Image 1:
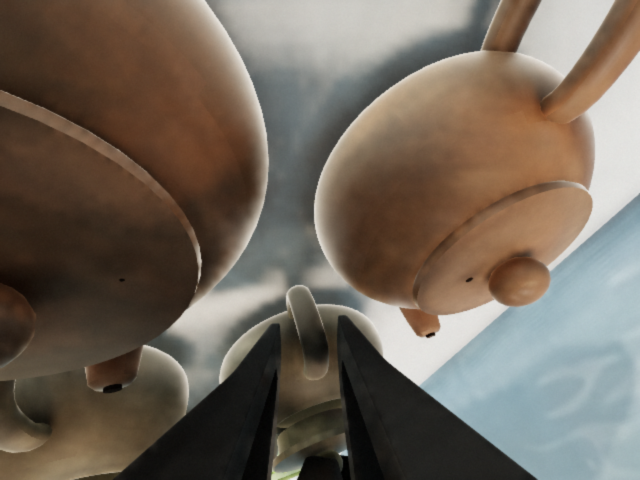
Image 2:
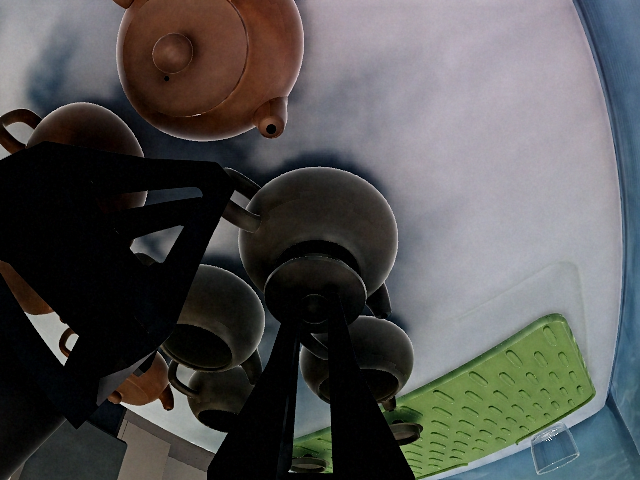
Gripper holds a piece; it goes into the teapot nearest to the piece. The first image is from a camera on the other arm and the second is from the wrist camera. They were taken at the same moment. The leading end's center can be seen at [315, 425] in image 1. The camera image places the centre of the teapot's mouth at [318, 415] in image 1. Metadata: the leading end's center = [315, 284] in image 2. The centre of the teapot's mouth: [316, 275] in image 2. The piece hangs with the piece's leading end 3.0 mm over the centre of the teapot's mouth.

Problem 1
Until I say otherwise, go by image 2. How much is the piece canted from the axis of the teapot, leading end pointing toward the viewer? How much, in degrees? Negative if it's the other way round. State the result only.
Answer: -1
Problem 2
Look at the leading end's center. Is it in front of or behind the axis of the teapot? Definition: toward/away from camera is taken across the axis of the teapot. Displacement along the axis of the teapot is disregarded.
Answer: behind
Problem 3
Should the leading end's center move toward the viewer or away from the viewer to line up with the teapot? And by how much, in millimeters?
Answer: toward, 2.7 mm
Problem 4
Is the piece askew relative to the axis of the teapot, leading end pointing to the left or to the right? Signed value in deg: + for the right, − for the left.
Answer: +1
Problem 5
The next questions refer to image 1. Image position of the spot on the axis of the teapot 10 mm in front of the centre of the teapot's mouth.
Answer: [324, 440]
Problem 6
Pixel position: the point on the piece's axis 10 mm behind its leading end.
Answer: [322, 450]
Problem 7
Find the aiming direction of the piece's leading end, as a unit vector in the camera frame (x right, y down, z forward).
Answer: [-0.32, -0.68, 0.66]
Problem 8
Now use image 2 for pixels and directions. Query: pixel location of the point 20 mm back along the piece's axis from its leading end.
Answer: [314, 316]
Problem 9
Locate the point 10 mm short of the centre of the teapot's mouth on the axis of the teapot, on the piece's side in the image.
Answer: [315, 290]
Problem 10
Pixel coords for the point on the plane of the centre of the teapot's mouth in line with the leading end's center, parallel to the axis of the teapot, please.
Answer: [315, 280]
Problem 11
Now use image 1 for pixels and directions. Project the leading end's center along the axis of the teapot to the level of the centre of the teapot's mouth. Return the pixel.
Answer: [313, 418]
